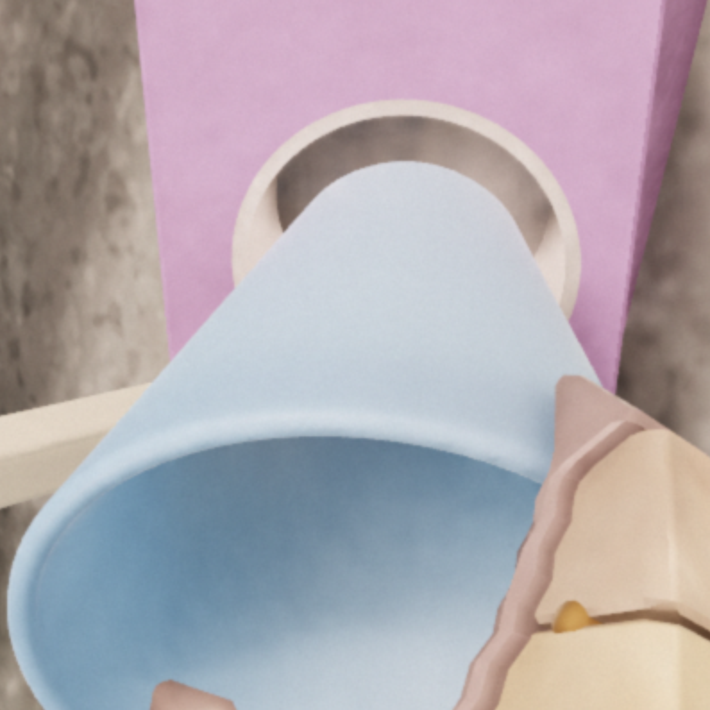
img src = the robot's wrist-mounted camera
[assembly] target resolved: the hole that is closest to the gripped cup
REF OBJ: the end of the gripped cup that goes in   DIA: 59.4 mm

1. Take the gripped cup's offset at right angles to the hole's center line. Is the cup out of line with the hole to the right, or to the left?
right
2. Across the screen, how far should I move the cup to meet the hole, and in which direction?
1 mm to the left
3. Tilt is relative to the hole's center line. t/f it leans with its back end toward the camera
false
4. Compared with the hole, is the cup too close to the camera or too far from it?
Too close
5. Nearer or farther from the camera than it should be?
nearer
